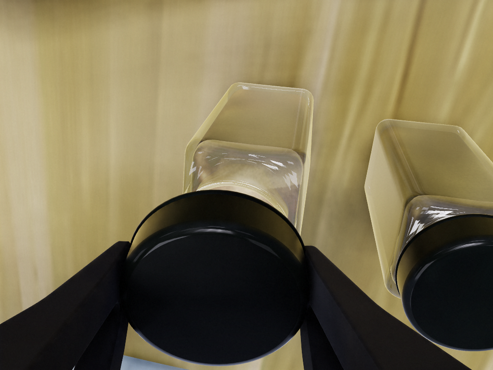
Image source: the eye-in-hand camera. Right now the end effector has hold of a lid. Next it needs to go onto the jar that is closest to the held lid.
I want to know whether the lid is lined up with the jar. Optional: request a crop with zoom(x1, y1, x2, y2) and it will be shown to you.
zoom(130, 80, 420, 370)
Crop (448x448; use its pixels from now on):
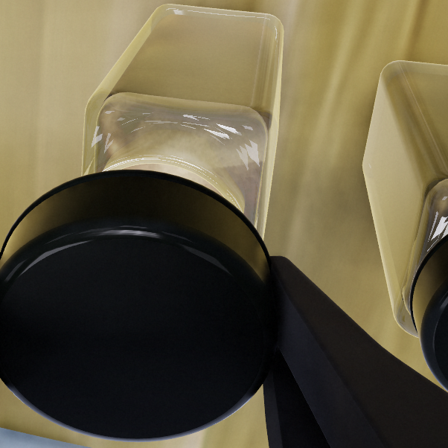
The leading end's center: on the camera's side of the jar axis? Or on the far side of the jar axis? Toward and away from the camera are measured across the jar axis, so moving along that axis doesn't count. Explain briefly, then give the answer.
Leading end at (136, 286), jar at (159, 239)
Gap along the axis ≈ 24.8 mm
Pushed straight on, it lands at (161, 209)
Its miss has a component of 29.2 px towards the camera
Scale that way ≈ 4.39 px/mm
Offset = 29.2 / 4.39 = 6.7 mm
So: camera's side
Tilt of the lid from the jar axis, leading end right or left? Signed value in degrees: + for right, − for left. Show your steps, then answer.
Leading end at (136, 286)
10 mm back along its center line: (131, 330)
If it were straight, that would be at (123, 326)
The difference has a component of 9.1 px right
At about 6.82 px/mm, that's 9.1 / 6.82 = 1.3 mm
Its tail end leans asin(1.3 / 10) = 7° that way, so its leading end points left
So: -7
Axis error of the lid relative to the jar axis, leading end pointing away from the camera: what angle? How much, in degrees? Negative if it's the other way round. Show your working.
If it were straight, the lid would be seen about 38° from end-on
It's seen about 40° from end-on
Its tail end leans 40 - 38 = 2° away from the camera, so its leading end points towards the camera
So: -2
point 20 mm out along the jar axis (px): (139, 301)
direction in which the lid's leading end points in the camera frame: [0.02, -0.49, 0.87]
